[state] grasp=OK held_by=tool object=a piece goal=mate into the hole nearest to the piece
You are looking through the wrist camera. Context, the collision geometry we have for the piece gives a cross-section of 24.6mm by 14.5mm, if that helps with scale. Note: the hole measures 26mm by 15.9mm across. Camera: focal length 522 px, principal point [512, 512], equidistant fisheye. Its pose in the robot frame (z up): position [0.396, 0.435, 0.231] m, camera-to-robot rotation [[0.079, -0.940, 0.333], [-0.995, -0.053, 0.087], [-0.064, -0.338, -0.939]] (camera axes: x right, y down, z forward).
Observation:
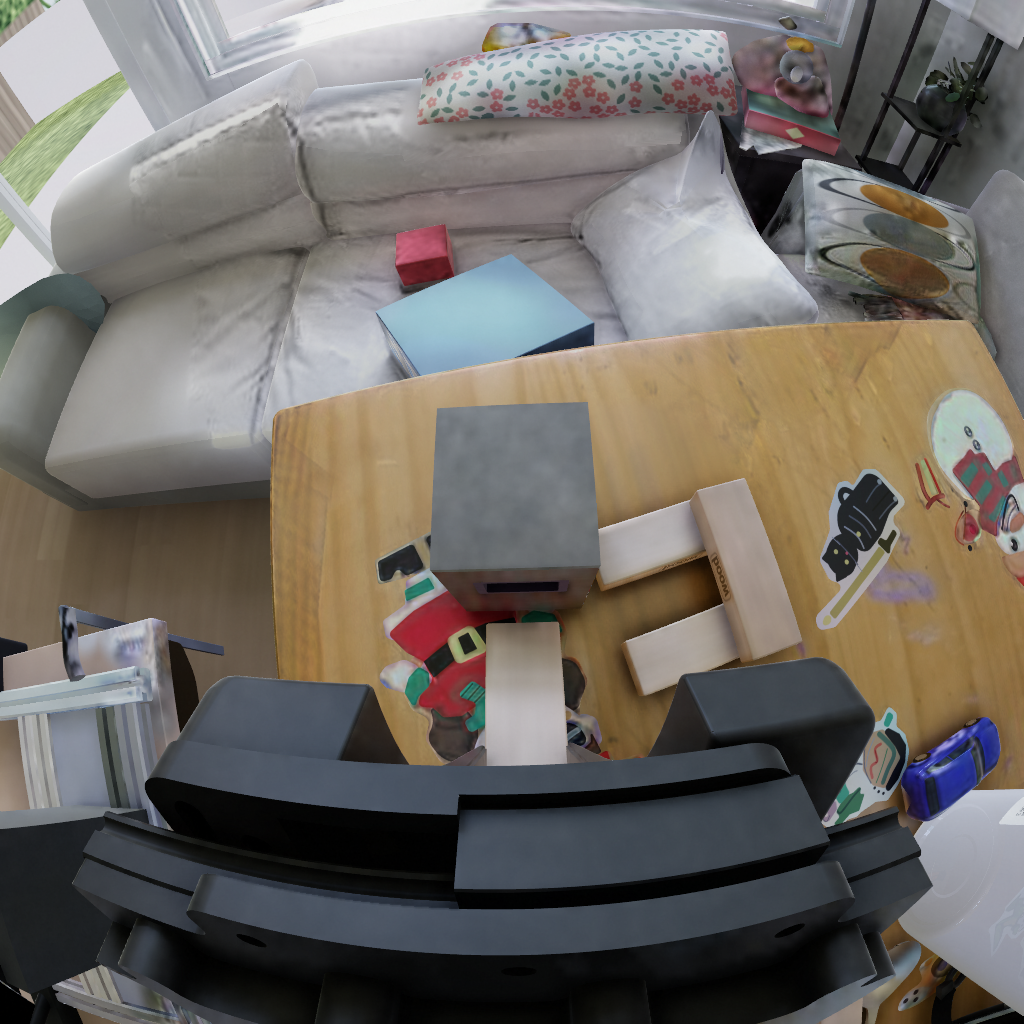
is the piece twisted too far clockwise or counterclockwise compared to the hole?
clockwise
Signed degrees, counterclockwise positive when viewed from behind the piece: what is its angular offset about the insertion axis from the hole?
-2.5
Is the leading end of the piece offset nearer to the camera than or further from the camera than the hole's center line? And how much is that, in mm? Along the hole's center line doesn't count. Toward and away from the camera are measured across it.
2.3 mm further
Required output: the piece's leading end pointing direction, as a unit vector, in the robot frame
[0.91, 0.11, -0.39]
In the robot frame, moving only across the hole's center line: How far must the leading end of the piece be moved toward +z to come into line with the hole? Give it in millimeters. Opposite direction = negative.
2.3
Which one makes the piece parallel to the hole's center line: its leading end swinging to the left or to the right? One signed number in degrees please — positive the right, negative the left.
0.6
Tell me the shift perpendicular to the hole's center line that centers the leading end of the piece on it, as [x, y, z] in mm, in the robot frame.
[0.0, -0.1, 2.3]
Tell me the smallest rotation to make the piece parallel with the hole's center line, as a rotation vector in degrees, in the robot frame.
[2, -23, -2]
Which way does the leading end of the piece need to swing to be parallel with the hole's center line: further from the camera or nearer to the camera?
Nearer
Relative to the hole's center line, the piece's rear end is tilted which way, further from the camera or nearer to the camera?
Nearer
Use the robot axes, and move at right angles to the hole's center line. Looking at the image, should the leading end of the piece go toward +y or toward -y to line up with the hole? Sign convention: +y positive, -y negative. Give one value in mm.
-0.1
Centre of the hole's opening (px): [521, 587]
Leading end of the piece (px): [522, 632]
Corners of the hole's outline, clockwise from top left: [482, 583], [559, 581], [558, 590], [487, 592]
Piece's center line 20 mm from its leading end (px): [524, 684]
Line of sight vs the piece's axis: 60.2°
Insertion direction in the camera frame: [-0.01, -0.94, 0.34]
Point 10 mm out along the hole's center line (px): [522, 615]
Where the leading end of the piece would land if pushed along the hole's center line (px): [521, 588]
